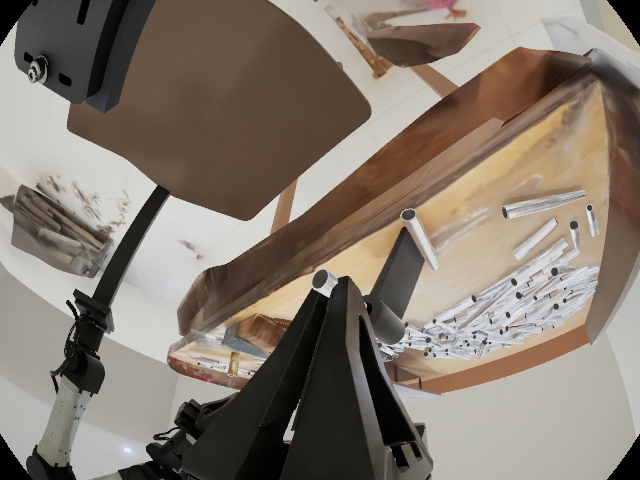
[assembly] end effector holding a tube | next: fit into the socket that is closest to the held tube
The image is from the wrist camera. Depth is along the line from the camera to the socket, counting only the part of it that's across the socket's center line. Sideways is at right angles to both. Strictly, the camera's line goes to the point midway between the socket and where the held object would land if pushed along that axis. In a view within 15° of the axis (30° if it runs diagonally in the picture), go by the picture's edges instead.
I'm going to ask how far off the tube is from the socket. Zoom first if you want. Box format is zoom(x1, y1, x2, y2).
zoom(310, 250, 410, 350)
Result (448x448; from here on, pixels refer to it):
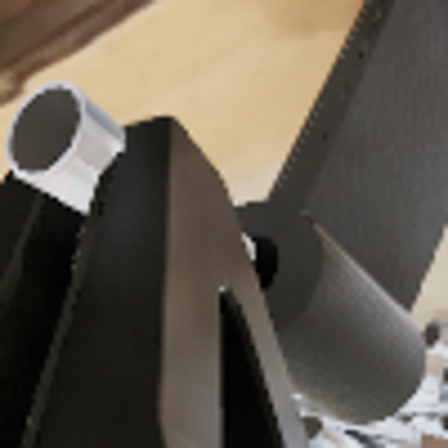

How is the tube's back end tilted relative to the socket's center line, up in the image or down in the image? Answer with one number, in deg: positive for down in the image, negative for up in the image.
2

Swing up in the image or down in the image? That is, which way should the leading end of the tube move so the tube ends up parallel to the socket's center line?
down

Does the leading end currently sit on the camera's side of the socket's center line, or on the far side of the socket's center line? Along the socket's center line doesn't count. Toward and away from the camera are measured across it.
camera's side

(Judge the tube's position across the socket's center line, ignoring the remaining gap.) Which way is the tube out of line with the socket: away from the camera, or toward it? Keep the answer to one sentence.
It is out of line toward the camera.

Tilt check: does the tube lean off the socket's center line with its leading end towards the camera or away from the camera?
away

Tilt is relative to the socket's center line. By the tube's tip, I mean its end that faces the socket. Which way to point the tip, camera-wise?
Toward the camera.
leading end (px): (231, 260)
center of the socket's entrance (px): (250, 268)
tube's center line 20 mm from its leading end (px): (151, 205)
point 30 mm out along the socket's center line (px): (113, 155)
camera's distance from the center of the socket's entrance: 13.5 cm
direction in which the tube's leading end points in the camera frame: [0.49, 0.47, 0.73]
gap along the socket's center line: 10.7 mm
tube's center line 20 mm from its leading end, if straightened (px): (134, 180)
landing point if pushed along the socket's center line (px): (273, 294)
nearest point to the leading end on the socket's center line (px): (207, 233)
